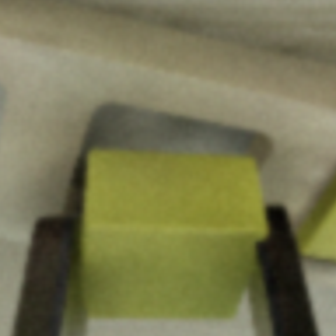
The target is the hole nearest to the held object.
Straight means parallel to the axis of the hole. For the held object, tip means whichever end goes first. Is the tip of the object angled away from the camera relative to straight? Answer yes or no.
no
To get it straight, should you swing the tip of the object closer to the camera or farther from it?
farther
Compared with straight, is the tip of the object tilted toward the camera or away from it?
The tip is tilted 3° toward the camera.
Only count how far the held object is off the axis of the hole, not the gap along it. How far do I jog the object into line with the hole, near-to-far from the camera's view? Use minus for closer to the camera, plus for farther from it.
-1.9 mm
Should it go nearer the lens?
Yes
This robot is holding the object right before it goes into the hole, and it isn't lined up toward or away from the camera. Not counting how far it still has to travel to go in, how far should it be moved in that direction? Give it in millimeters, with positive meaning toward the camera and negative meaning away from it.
+1.9 mm
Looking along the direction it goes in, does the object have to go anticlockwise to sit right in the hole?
No
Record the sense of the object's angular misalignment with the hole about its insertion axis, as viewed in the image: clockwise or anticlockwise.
anticlockwise
